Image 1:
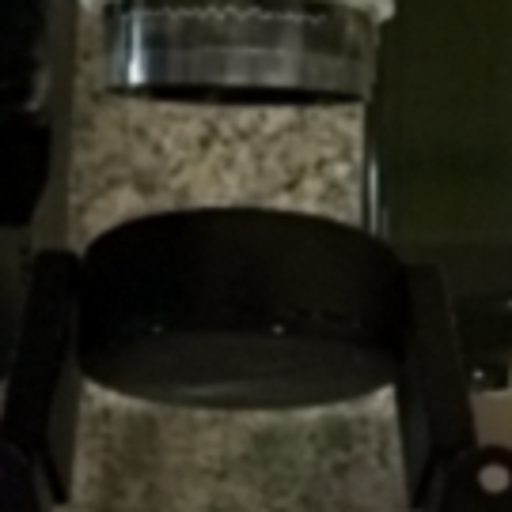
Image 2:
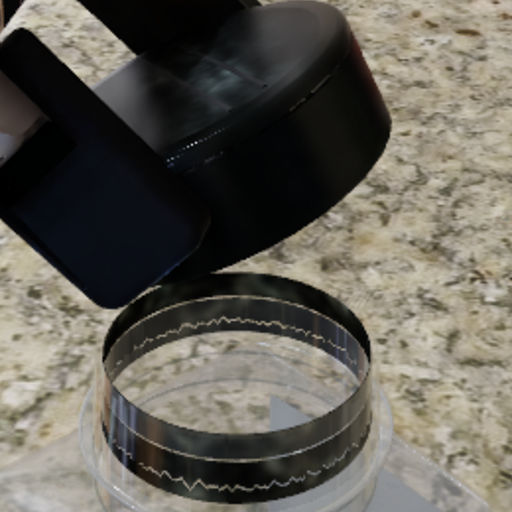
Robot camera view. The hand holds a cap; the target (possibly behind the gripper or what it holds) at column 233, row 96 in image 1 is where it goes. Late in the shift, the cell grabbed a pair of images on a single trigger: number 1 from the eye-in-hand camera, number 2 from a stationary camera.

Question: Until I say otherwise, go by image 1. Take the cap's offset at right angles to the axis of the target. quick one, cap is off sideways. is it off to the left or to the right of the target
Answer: to the right
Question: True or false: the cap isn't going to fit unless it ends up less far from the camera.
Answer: False
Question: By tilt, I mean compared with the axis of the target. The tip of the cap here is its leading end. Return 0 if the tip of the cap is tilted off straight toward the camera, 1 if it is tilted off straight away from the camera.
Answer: 1
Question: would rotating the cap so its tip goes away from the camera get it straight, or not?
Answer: no
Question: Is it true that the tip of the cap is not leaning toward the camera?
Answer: Yes
